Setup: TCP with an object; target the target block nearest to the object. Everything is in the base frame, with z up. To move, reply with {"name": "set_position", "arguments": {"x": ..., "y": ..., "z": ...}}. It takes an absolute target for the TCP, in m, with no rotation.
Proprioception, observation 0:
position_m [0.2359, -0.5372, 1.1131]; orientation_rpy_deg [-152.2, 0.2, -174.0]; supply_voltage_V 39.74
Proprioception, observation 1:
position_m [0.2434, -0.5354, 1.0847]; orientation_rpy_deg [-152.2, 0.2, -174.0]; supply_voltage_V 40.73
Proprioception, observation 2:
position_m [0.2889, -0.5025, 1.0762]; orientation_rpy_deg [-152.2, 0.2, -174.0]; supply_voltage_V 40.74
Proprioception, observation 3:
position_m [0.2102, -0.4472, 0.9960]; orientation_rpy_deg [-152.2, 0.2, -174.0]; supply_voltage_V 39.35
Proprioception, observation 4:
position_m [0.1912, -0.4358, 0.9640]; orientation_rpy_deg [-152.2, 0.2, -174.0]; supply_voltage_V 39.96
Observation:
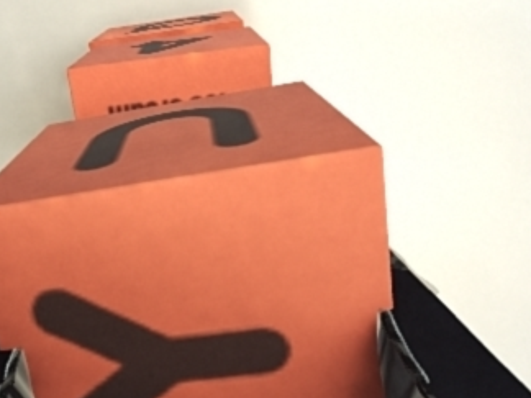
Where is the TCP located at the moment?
[0.1912, -0.4358, 0.9640]
